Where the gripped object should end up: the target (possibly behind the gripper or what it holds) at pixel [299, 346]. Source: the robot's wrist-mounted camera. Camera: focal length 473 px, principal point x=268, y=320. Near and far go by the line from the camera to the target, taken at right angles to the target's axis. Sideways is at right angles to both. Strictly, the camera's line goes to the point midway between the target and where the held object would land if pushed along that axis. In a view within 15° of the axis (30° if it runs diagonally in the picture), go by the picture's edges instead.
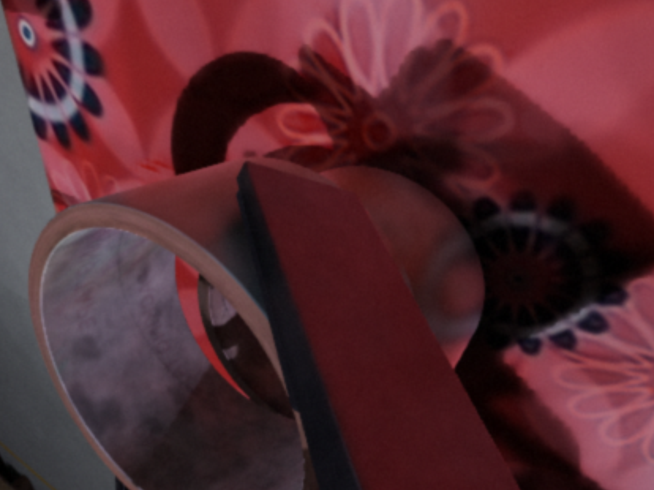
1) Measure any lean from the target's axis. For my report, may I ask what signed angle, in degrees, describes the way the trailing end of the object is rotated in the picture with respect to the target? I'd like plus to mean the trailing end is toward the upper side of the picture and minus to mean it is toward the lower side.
+3°
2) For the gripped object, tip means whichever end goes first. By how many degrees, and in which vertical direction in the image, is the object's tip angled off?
3° down
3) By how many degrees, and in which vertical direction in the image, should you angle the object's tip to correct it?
3° up
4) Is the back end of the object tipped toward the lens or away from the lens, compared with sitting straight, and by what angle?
Toward the lens, 6°
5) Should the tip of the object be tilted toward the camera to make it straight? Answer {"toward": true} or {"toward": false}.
{"toward": true}
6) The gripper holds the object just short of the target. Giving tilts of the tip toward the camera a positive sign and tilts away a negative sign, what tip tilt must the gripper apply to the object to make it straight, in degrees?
+6°
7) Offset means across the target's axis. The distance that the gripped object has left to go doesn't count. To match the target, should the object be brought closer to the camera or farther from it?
Farther
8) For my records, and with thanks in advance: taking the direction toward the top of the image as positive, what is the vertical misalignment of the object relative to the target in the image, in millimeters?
+13 mm
